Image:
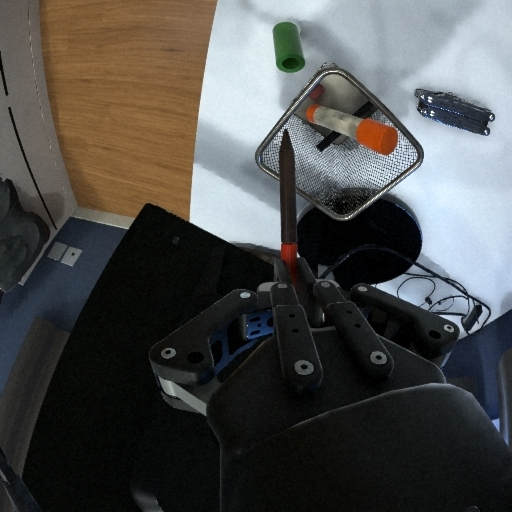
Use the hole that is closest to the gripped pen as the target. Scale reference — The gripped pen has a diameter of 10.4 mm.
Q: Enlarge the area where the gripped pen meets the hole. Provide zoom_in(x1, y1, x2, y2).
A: zoom_in(180, 30, 350, 200)
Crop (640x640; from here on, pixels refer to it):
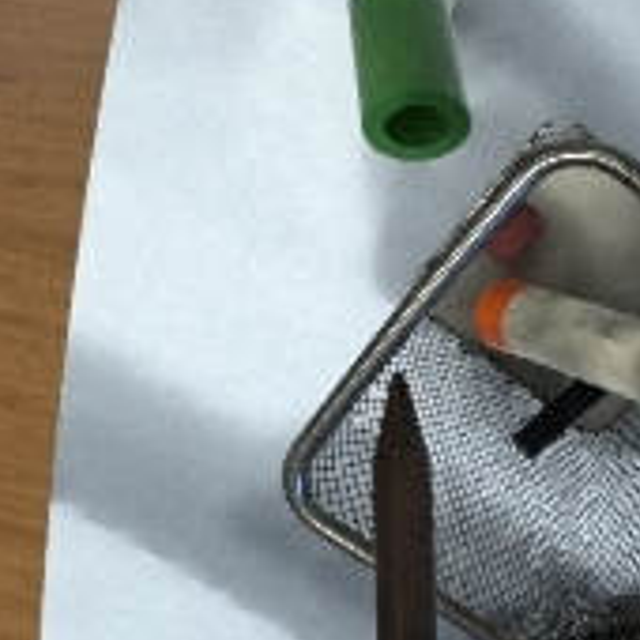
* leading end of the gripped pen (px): (397, 373)
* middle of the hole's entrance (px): (416, 126)
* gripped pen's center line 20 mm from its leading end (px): (402, 482)
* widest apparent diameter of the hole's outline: 65 px
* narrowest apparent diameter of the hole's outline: 42 px
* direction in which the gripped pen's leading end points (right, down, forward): [-0.03, -0.99, -0.14]
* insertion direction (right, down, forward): [-0.03, -1.00, 0.07]
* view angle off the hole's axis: 44°
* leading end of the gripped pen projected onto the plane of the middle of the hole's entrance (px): (373, 130)

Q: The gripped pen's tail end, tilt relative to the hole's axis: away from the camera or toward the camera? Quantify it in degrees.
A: 12° away

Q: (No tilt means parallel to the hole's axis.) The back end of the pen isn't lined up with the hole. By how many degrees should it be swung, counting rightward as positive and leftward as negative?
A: +2°

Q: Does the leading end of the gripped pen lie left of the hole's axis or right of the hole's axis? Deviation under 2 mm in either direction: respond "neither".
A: left
